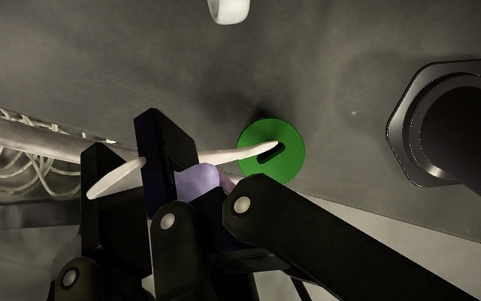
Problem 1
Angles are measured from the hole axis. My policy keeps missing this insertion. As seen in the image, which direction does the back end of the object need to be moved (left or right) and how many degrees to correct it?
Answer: Right, 12 degrees
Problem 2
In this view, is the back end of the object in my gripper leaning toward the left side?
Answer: Yes
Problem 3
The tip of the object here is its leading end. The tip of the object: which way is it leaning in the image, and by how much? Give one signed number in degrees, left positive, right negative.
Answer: -12°
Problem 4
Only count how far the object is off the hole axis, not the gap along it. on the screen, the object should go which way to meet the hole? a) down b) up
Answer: a
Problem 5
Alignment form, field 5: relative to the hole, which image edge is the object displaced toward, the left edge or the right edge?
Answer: Right edge
